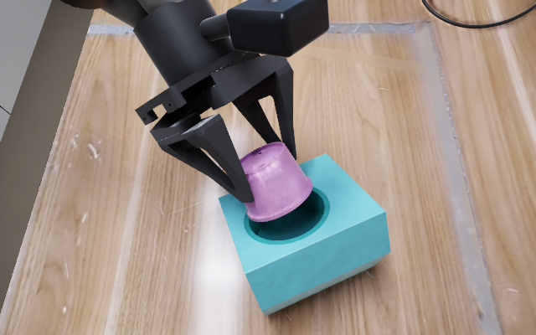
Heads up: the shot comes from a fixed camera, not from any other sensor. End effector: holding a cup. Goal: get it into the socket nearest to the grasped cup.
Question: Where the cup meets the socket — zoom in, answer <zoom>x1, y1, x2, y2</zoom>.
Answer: <zoom>200, 130, 340, 270</zoom>
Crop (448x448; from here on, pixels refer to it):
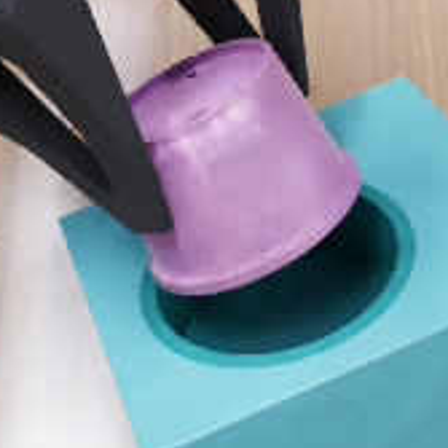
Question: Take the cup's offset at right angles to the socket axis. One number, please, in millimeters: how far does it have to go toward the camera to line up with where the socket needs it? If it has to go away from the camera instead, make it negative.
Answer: +6.1 mm
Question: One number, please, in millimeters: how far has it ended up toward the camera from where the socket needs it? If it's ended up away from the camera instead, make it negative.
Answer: -6.1 mm
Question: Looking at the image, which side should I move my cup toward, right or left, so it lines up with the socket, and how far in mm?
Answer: Right, 1.4 mm
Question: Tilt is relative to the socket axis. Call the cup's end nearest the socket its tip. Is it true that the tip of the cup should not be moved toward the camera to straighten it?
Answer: Yes
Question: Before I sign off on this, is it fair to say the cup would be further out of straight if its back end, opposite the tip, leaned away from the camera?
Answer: Yes
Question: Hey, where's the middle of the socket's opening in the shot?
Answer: (274, 263)
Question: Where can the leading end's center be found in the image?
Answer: (255, 220)
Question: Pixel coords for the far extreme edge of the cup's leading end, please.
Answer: (245, 175)
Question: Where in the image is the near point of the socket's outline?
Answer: (301, 346)
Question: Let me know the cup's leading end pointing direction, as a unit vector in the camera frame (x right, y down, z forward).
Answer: [0.46, 0.82, 0.34]
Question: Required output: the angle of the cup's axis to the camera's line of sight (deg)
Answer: 65
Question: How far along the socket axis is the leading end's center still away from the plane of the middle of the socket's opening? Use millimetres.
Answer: 10.5 mm
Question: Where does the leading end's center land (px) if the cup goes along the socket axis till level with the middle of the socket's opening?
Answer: (265, 251)
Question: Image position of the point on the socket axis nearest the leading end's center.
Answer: (265, 232)
